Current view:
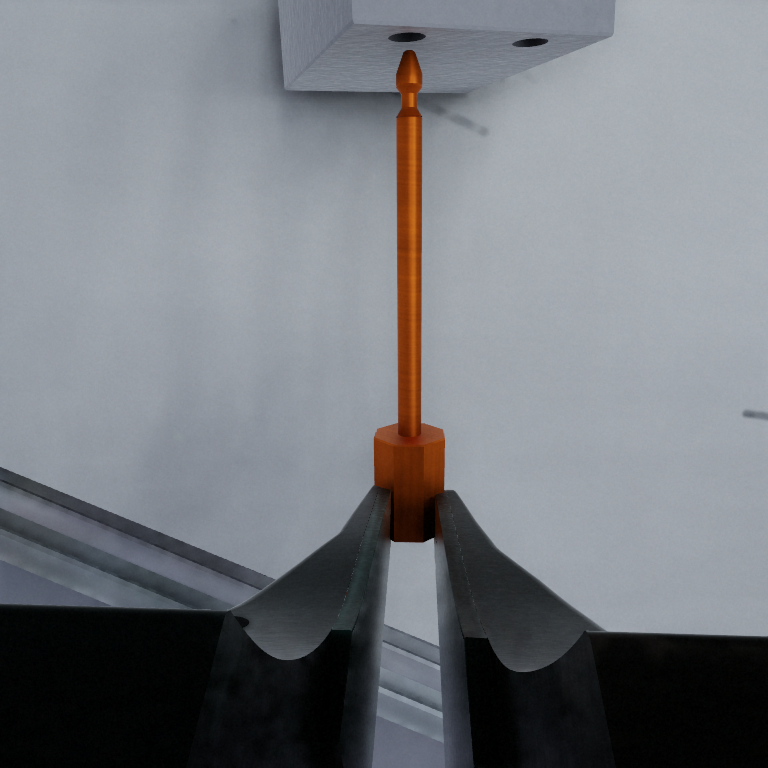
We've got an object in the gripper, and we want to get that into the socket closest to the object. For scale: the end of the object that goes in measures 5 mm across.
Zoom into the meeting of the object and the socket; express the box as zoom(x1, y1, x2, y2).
zoom(310, 10, 550, 250)
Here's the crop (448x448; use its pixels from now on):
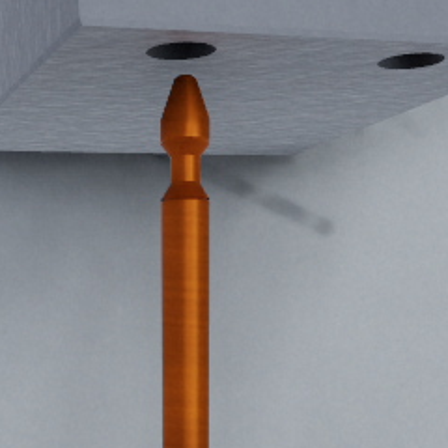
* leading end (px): (185, 76)
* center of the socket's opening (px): (181, 51)
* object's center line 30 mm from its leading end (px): (185, 386)
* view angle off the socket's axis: 77°
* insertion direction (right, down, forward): [-0.04, -0.96, -0.27]
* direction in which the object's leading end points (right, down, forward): [-0.01, -0.97, -0.25]
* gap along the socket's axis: 1.6 mm
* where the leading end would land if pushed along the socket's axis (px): (184, 58)
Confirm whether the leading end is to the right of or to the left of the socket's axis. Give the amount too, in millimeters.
right, 0.3 mm
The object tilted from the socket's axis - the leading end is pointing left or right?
right
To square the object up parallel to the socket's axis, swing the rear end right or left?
right
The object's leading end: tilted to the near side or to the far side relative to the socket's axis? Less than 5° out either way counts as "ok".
ok
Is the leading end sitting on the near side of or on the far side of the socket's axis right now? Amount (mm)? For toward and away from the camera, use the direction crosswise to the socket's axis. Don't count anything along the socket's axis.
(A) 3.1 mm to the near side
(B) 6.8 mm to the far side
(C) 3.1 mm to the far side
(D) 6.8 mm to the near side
C
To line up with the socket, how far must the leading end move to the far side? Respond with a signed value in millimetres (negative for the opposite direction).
-3.1
